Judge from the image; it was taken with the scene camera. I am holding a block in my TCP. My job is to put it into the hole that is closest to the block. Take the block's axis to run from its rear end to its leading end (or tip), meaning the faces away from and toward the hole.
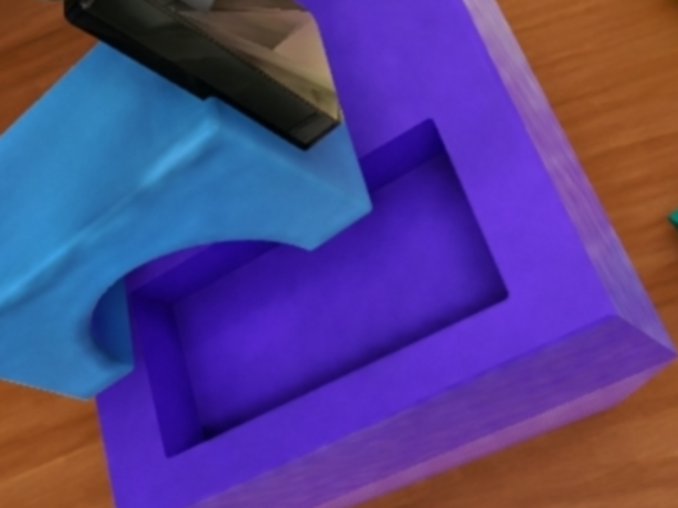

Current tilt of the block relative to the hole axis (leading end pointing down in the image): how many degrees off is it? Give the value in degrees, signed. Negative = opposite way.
1

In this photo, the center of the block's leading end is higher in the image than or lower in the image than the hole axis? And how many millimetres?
higher, 3.2 mm

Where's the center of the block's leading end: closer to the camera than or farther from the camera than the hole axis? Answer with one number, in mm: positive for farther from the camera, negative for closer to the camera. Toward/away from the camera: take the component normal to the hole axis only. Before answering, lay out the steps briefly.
Leading end at [202, 236], hole at [294, 294]
Gap along the axis ≈ 10.9 mm
Pushed straight in, it lands at [242, 252]
Its miss has a component of 63.3 px farther from the camera
Scale that way ≈ 5.06 px/mm
Offset = 63.3 / 5.06 = 12.5 mm
Answer: 12.5

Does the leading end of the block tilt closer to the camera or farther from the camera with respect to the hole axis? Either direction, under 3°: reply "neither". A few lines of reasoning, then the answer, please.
If it were straight, the block would be seen about 41° from end-on
It's seen about 51° from end-on
Its rear end leans 51 - 41 = 10° farther from the camera, so its leading end points closer to the camera
Answer: closer

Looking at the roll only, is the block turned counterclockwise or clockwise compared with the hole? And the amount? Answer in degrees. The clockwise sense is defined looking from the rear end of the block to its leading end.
counterclockwise, 1°

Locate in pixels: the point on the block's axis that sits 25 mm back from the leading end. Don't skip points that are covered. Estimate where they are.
[72, 180]

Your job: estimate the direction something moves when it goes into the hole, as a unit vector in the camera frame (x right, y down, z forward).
[0.57, 0.28, 0.77]

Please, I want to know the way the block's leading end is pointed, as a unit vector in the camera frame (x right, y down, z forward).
[0.69, 0.34, 0.64]

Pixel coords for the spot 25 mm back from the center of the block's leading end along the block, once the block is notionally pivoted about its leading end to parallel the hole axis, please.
[89, 191]
